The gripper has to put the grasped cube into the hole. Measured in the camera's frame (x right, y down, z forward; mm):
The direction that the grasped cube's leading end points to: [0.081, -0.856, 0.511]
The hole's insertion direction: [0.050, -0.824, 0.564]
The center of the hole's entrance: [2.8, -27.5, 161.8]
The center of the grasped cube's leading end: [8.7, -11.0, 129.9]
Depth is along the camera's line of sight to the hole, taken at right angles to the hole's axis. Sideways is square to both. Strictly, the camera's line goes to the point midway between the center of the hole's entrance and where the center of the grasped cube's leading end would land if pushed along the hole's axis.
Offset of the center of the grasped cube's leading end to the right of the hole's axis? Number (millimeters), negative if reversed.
7.5
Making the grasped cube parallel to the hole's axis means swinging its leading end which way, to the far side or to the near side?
Far side
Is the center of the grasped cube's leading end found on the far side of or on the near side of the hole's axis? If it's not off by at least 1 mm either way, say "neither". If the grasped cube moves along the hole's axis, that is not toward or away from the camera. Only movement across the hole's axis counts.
Near side
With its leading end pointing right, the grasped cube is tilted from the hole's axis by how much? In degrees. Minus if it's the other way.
2
